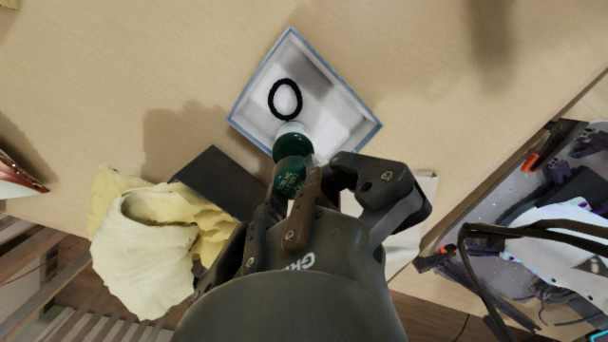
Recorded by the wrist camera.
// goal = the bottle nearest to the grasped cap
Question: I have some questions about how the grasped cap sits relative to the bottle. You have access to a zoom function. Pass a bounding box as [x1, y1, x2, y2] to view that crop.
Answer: [250, 120, 350, 220]
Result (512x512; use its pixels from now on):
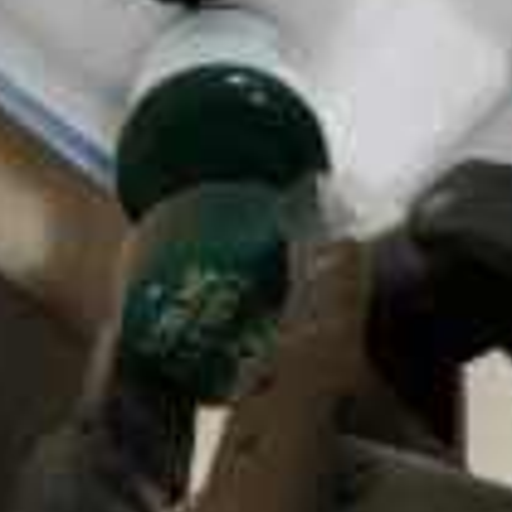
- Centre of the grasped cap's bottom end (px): (222, 271)
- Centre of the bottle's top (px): (222, 216)
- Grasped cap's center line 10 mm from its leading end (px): (230, 304)
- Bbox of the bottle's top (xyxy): [146, 145, 297, 282]
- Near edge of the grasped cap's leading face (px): (226, 181)
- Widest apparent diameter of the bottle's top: 151 px
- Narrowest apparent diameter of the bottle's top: 136 px
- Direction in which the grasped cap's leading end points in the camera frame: [-0.20, -0.58, 0.79]
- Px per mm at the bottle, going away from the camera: 4.4
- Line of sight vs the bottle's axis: 23°
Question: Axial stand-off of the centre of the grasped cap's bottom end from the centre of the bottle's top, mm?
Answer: Can't tell exactly at this size: roughly 8 to 29 mm. A closer look would settle it.
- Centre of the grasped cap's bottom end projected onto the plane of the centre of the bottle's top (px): (222, 224)
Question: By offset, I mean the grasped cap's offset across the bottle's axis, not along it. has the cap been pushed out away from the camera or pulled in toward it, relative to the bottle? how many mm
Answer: pushed out away from the camera, 1.9 mm
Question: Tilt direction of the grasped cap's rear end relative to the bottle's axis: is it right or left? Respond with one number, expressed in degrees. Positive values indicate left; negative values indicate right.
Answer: -9
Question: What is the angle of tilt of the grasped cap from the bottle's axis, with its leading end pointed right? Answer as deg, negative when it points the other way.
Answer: -9
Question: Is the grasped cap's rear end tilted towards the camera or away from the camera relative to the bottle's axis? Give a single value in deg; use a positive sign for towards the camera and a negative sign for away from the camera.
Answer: -11
